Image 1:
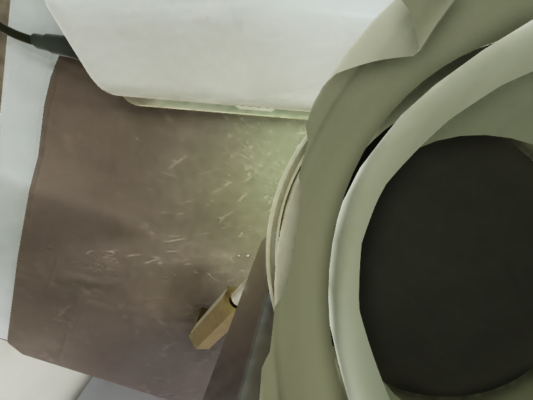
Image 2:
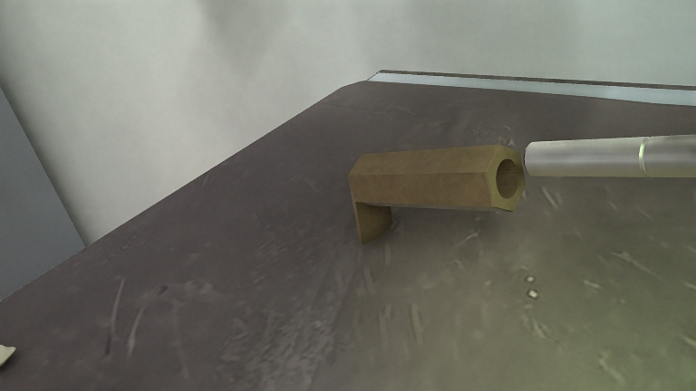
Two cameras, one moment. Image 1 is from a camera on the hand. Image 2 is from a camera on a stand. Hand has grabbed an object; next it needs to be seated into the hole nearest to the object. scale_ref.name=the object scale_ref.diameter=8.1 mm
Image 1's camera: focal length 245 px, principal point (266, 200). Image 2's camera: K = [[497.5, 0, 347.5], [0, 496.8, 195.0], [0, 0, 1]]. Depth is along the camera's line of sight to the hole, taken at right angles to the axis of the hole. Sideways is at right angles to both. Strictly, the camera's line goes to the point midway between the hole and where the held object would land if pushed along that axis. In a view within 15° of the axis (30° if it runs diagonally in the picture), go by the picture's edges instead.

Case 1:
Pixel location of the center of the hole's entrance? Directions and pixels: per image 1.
(237, 299)
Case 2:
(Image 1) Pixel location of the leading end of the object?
(237, 299)
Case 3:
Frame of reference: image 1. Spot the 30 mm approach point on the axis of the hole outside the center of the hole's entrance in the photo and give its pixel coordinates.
(265, 270)
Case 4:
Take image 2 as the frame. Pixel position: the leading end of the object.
(530, 159)
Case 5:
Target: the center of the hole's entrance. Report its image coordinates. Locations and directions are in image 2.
(507, 178)
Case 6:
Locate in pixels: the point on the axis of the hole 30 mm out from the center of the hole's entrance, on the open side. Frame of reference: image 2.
(640, 177)
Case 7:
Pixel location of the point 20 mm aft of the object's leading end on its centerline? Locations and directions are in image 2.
(620, 157)
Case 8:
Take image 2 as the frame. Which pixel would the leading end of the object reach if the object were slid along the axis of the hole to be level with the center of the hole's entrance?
(506, 160)
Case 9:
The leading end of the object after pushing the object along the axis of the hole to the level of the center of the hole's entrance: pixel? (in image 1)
(232, 305)
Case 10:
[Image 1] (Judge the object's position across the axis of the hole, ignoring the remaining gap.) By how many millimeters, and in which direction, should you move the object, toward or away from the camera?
5 mm away from the camera
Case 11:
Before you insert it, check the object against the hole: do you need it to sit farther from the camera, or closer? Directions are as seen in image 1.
Farther
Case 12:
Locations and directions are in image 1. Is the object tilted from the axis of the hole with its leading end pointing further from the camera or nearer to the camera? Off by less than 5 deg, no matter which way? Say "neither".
neither
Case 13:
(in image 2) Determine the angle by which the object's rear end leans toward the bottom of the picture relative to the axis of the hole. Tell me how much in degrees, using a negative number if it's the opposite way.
1
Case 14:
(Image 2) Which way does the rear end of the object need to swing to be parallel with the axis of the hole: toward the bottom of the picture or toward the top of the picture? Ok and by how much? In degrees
1 deg up
